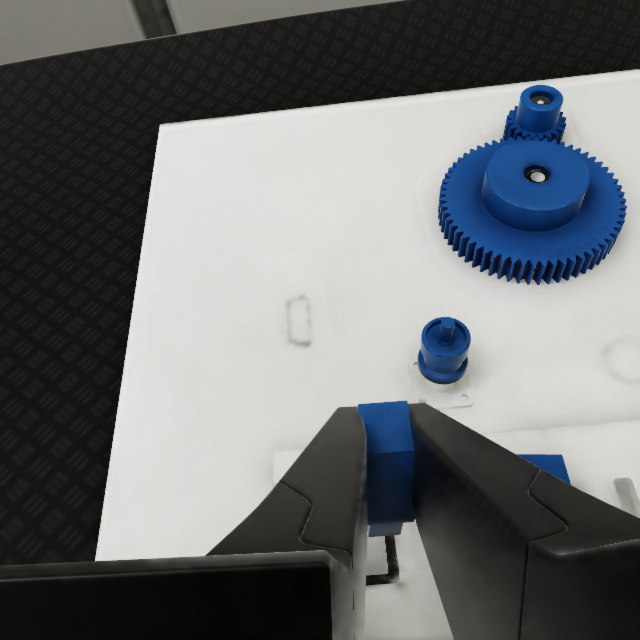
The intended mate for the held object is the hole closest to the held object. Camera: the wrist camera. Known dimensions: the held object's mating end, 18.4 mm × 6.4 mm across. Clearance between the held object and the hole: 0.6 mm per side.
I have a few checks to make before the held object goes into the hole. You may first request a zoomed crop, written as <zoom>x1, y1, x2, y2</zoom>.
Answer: <zoom>250, 350, 510, 610</zoom>
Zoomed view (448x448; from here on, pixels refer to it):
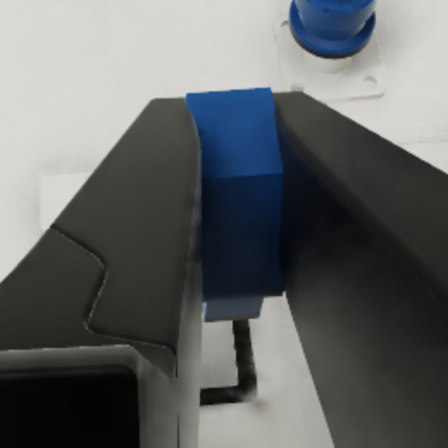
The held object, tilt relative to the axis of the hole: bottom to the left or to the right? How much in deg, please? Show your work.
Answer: Bottom at (220, 243)
20 mm back along its center line: (231, 163)
If it were straight, that would be at (217, 182)
The difference has a component of 14.5 px to the right
At about 9.69 px/mm, that's 14.5 / 9.69 = 1.5 mm
Its back end leans asin(1.5 / 20) = 4° that way, so its bottom points to the left
Final answer: left, 4 deg
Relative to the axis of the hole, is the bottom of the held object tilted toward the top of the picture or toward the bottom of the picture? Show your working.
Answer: Bottom at (220, 243)
20 mm back along its center line: (231, 163)
If it were straight, that would be at (217, 182)
The difference has a component of 19.0 px toward the top of the picture
At about 9.21 px/mm, that's 19.0 / 9.21 = 2.1 mm
Its back end leans asin(2.1 / 20) = 6° that way, so its bottom points toward the bottom of the picture
Final answer: down
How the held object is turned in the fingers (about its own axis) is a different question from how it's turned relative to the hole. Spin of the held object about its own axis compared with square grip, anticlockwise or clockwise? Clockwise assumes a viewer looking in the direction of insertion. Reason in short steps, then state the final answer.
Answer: Across its bottom, its midline runs from (194, 245) to (247, 241)
Square in the fingers, that would run from (194, 244) to (247, 242)
So it's rolled about 2° anticlockwise
Final answer: anticlockwise
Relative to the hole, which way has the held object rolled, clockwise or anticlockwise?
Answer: anticlockwise
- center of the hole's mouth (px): (206, 317)
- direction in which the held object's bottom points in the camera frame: [0.02, 0.64, 0.77]
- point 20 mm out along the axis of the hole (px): (202, 278)
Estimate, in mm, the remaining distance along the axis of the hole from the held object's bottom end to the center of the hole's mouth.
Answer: Unclear from nearly end-on: about 27 to 44 mm. A look from the side would help.
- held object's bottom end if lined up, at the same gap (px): (198, 242)
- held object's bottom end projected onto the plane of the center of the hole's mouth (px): (224, 318)
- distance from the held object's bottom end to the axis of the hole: 2.7 mm
